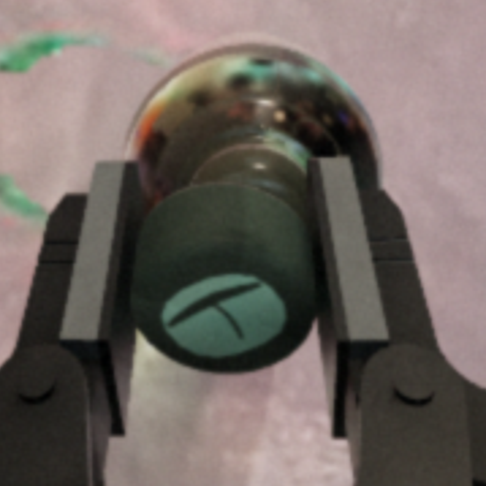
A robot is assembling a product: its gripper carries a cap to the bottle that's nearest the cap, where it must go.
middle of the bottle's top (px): (252, 224)
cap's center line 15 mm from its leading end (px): (224, 315)
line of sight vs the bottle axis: 15.4°
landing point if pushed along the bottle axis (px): (224, 223)

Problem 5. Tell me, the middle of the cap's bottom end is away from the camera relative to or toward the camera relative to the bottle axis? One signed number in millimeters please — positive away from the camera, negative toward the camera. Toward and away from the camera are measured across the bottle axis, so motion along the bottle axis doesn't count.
-0.4

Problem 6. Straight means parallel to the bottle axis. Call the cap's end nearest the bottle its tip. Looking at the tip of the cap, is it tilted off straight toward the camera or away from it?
Toward

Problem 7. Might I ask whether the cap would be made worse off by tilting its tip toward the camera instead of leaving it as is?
Yes
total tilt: 27.4°
